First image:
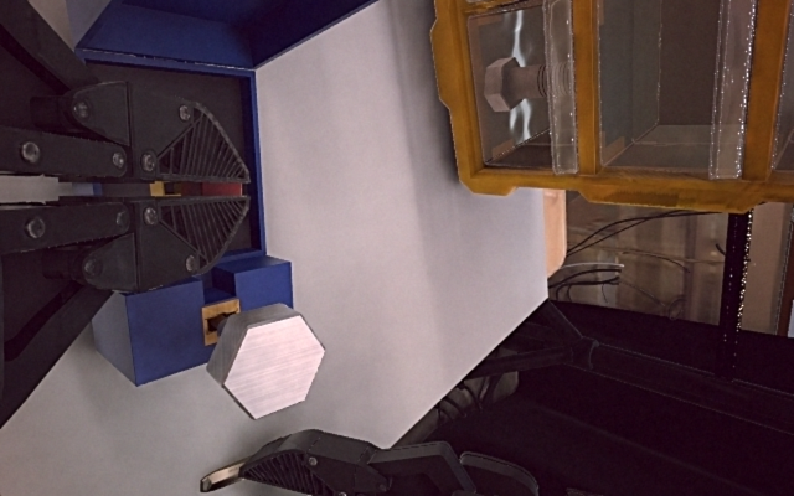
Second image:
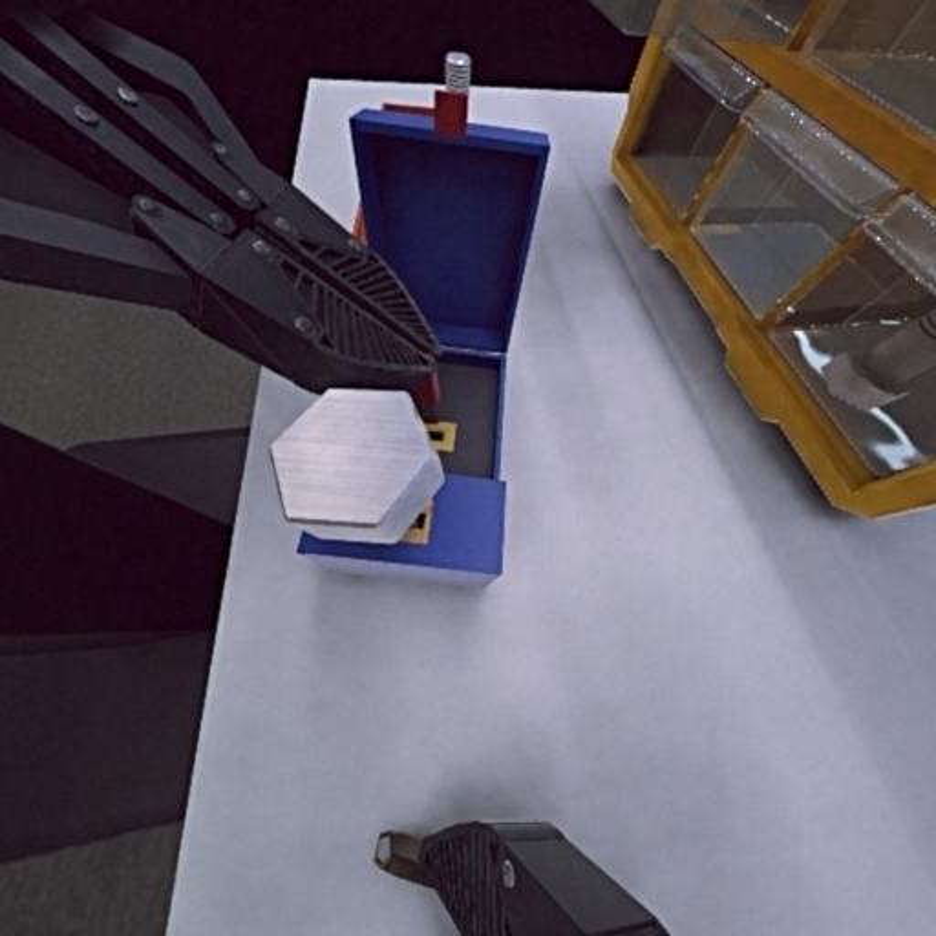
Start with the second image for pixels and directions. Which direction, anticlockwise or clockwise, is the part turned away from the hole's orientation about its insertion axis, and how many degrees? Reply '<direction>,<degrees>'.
clockwise,5.0

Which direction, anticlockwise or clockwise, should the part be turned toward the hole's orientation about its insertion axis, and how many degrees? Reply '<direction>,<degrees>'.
anticlockwise,5.0

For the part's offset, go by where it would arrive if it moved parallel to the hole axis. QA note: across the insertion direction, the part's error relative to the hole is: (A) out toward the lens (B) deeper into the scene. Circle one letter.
B

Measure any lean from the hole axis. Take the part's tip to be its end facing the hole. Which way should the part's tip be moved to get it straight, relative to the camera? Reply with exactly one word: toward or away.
away

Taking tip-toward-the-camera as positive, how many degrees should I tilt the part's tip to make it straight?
-4.4 degrees

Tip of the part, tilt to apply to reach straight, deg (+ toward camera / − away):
-4.4°

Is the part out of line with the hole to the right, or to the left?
left

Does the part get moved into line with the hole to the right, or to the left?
right

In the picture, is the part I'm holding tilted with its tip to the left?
No

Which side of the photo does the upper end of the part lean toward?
The left.
